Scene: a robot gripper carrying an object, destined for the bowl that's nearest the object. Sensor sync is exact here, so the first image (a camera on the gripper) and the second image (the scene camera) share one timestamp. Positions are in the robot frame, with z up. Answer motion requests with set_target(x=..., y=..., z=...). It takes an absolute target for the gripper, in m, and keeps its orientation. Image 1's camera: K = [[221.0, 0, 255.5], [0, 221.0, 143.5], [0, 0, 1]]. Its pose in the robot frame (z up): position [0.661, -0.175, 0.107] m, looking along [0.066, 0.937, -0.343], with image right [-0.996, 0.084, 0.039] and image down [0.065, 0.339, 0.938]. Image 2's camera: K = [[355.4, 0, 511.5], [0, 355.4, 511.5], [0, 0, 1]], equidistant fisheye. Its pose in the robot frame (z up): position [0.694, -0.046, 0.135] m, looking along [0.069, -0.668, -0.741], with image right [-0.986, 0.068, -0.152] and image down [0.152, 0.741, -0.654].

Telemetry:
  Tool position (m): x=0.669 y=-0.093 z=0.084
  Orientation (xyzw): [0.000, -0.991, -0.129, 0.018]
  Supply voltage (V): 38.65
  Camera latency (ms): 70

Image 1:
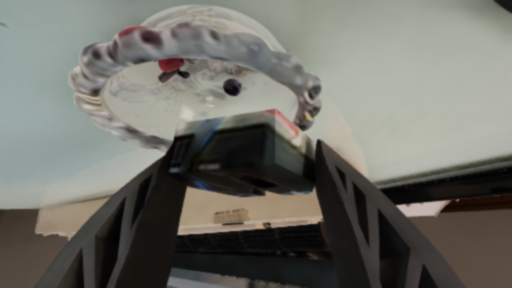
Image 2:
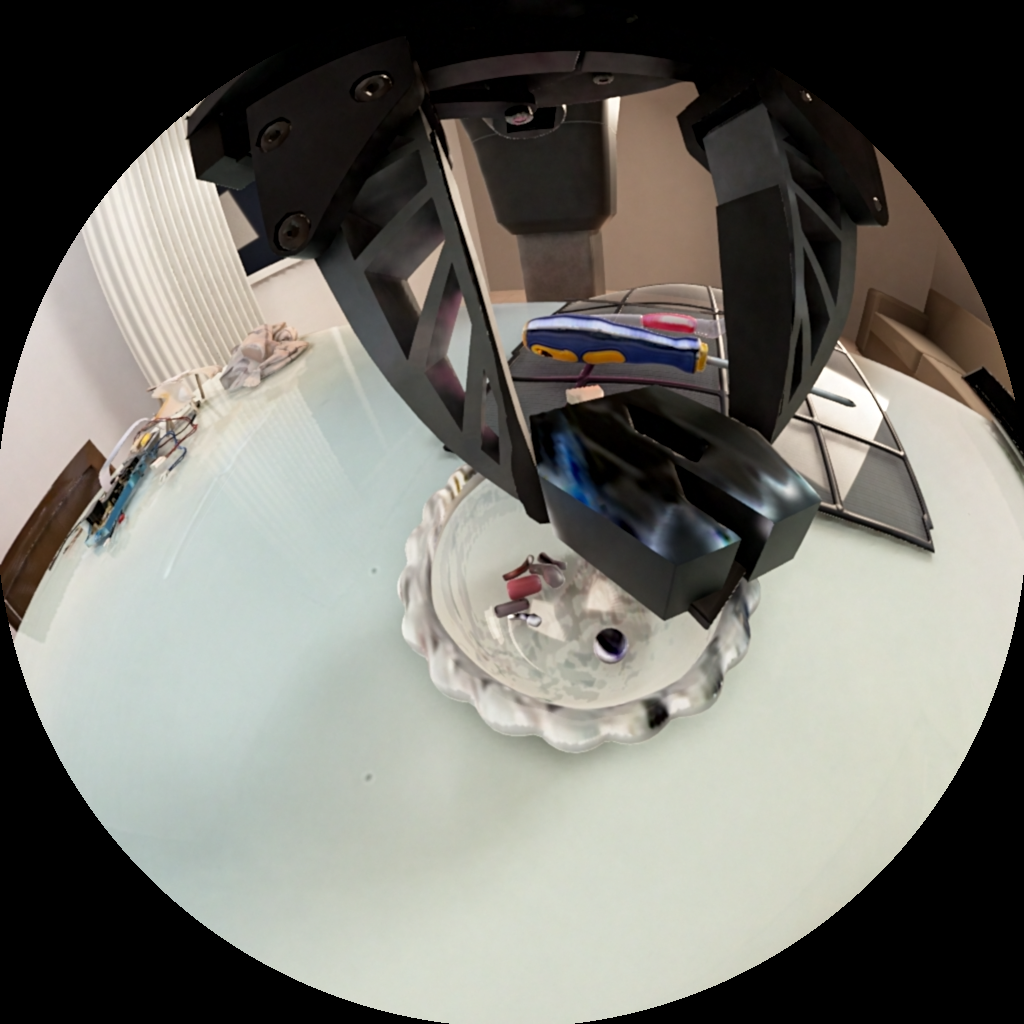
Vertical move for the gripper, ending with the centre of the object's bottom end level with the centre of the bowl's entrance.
set_target(x=0.669, y=-0.093, z=0.076)
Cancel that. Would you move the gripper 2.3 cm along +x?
set_target(x=0.692, y=-0.093, z=0.084)
